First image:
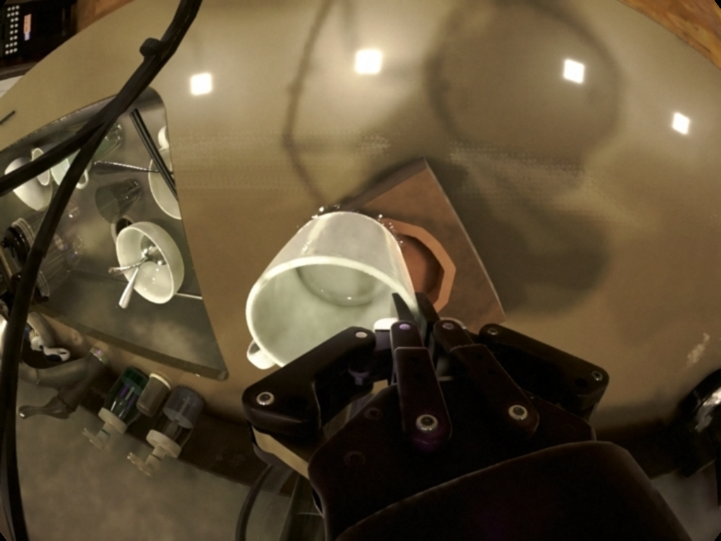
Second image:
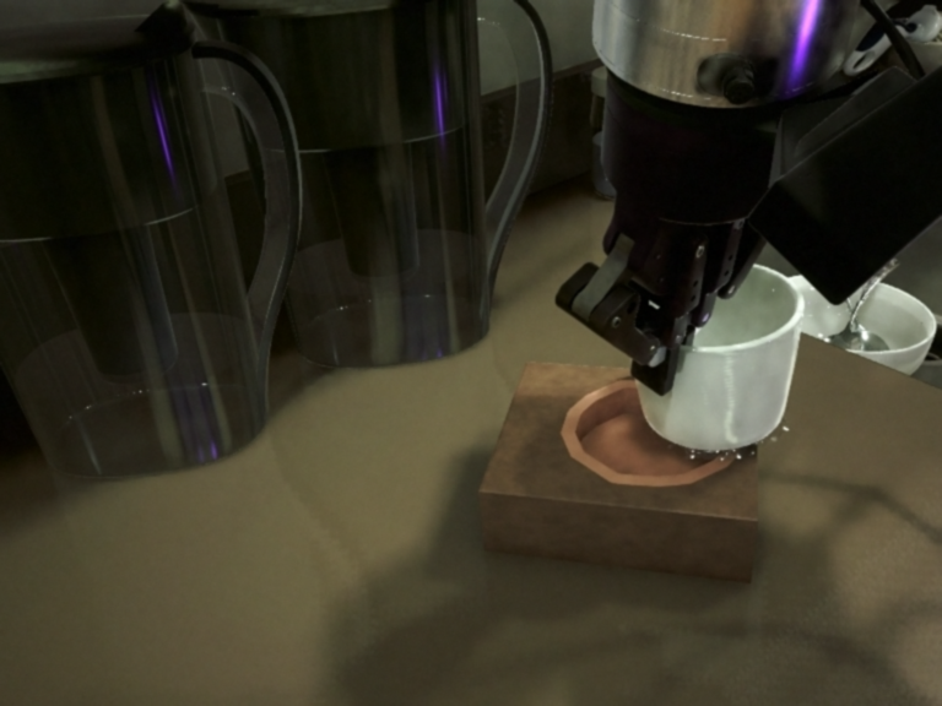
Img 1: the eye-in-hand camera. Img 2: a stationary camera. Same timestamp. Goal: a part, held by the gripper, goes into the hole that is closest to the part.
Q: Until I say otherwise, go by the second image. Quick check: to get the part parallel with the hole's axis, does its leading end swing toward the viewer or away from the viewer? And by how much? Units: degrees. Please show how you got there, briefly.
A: If it were straight, the part would be seen about 54° from end-on
It's seen about 53° from end-on
Its rear end leans 54 - 53 = 1° toward the viewer, so its leading end points away from the viewer
So: Toward, 1°
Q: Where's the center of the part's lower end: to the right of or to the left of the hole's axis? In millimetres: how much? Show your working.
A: Leading end at (711, 413), hole at (648, 429)
Gap along the axis ≈ 6.0 mm
Pushed straight in, it lands at (710, 421)
Its miss has a component of 61.4 px to the right
Scale that way ≈ 1.88 px/mm
Offset = 61.4 / 1.88 = 32.7 mm
So: Right, 32.7 mm
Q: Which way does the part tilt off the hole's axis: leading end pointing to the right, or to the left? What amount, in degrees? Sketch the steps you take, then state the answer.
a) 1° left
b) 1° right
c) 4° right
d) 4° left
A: Leading end at (711, 413)
50 mm back along its center line: (709, 335)
If it were straight, that would be at (717, 334)
The difference has a component of 7.3 px to the left
At about 2.01 px/mm, that's 7.3 / 2.01 = 3.6 mm
Its rear end leans asin(3.6 / 50) = 4° that way, so its leading end points to the right
So: c
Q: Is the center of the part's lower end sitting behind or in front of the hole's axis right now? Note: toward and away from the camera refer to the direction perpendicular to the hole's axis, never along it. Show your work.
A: The second image: leading end at (711, 413), hole at (648, 429)
The first image: leading end at (346, 259), hole at (387, 282)
Let g be the gap along the axis, d the offset away from the second image's camera, and s the offset to the right in the second image
s ≈ 32.6 mm
In the second image it looks 10.2 mm out along the axis: 0.8 g + 0.6 d - 0.02 s = 10.2
In the first image it looks -28.6 mm across the axis (right is positive): -0.78 d - 0.63 s = -28.6
Solving: g = 5.8 mm, d = 10.3 mm
So: Behind
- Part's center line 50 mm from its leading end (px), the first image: (337, 308)
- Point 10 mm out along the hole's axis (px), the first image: (386, 290)
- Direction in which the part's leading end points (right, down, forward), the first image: [0.07, -0.56, 0.83]
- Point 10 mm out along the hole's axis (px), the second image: (649, 414)
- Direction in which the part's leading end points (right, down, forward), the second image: [0.15, 0.83, 0.53]
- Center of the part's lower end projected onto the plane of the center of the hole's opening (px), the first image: (348, 255)
